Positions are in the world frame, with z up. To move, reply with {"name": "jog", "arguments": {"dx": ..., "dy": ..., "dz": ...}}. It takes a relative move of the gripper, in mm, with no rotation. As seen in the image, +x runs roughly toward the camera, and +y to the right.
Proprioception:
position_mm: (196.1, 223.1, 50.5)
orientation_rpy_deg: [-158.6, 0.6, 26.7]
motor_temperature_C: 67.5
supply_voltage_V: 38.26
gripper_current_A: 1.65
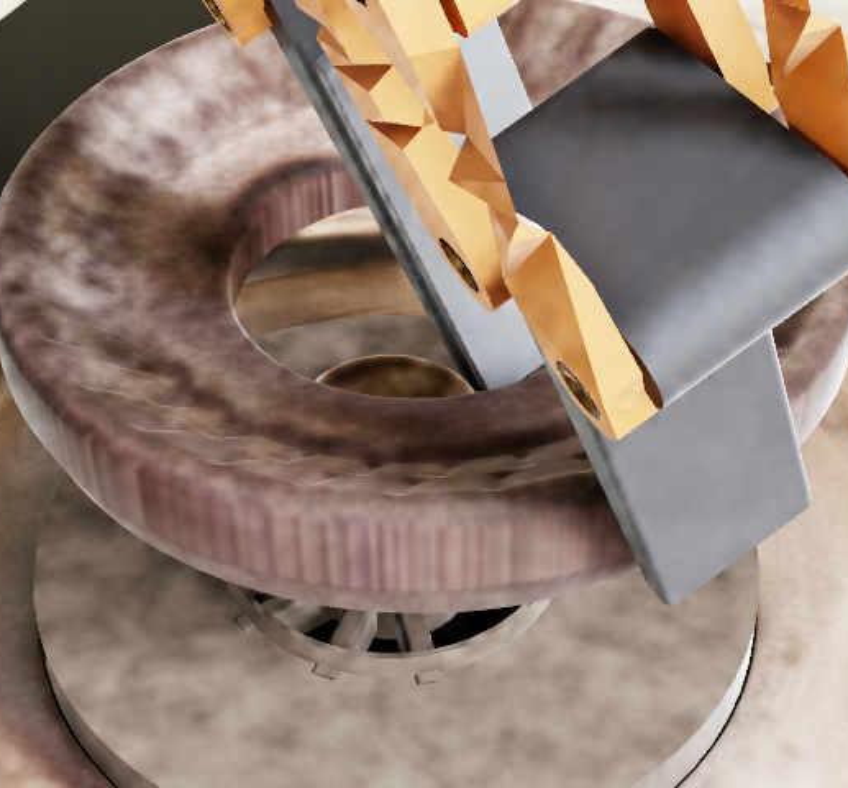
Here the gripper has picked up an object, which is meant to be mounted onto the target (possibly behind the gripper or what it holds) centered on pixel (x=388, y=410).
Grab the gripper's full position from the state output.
(196.1, 223.1, 50.5)
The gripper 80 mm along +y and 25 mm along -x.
{"name": "jog", "arguments": {"dx": -25.0, "dy": 80.0, "dz": 0.0}}
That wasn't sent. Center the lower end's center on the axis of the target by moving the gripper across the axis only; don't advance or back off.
{"name": "jog", "arguments": {"dx": 11.5, "dy": -5.1, "dz": 0.0}}
